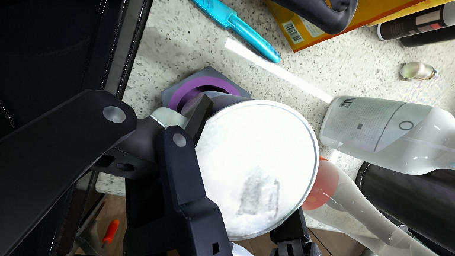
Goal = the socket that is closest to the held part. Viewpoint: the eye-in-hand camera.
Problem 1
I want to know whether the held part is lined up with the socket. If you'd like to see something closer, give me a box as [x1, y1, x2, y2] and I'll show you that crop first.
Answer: [150, 60, 300, 210]
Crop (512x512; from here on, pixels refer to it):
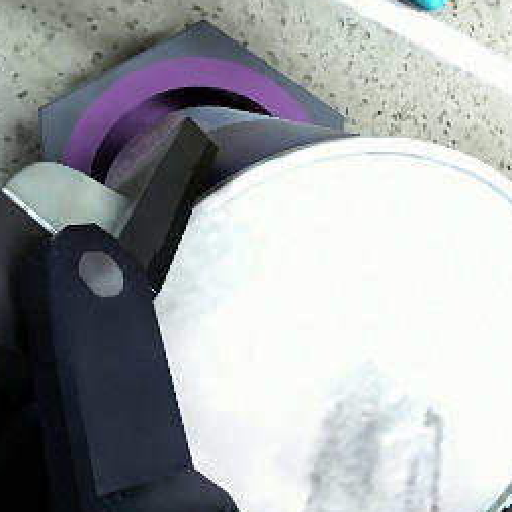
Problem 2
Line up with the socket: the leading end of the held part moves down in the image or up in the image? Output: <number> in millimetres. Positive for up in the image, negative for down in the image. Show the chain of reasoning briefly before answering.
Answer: Leading end at (210, 215), socket at (202, 200)
Gap along the axis ≈ 5.8 mm
Pushed straight in, it lands at (208, 212)
Its miss has a component of 11.9 px down in the image
Scale that way ≈ 2.42 px/mm
Offset = 11.9 / 2.42 = 4.9 mm
Answer: 4.9
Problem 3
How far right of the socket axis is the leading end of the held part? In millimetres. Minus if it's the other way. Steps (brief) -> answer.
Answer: Leading end at (210, 215), socket at (202, 200)
Gap along the axis ≈ 5.8 mm
Pushed straight in, it lands at (208, 212)
Its miss has a component of 5.6 px right
Scale that way ≈ 2.47 px/mm
Offset = 5.6 / 2.47 = 2.3 mm
Answer: 2.3
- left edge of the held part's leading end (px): (99, 221)
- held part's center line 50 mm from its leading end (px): (237, 250)
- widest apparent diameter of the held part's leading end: 212 px
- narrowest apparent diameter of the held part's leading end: 204 px
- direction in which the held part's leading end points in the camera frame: [-0.26, -0.25, 0.93]
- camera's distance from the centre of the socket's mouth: 22.1 cm
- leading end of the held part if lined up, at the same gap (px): (204, 203)
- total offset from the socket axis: 5.4 mm
